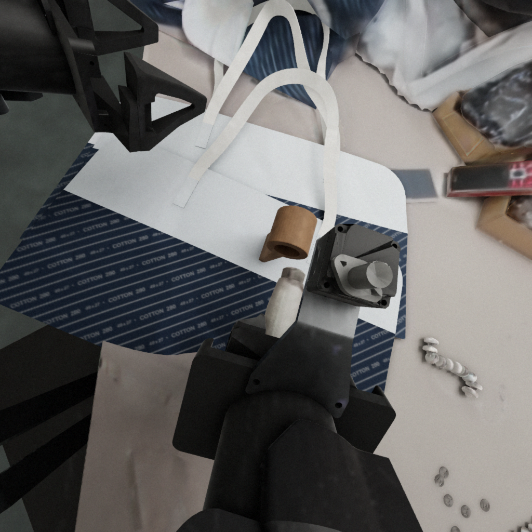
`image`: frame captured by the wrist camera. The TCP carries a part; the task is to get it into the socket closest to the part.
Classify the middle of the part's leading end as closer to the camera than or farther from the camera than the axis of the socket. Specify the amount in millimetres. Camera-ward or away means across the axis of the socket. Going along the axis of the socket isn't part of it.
Hard to tell from this view: probably between 14.0 mm closer and 0.0 mm. I'd look again from closer, or from another side.

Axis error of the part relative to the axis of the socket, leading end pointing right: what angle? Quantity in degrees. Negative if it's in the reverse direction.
-0.6
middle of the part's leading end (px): [294, 270]
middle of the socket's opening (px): [286, 251]
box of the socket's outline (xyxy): [273, 245, 299, 256]
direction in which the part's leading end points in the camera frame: [0.29, -0.92, 0.27]
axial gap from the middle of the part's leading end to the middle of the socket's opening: 19.3 mm
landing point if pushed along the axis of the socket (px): [299, 252]
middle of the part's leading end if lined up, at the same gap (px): [281, 268]
